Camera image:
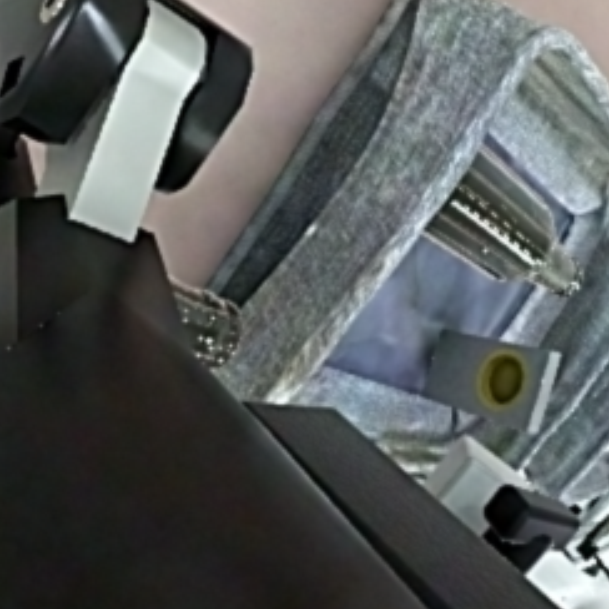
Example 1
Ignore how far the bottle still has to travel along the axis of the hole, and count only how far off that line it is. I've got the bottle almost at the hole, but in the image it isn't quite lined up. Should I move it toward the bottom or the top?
top

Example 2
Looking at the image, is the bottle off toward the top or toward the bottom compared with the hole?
It's off toward the bottom of the image.

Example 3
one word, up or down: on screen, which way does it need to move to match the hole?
up
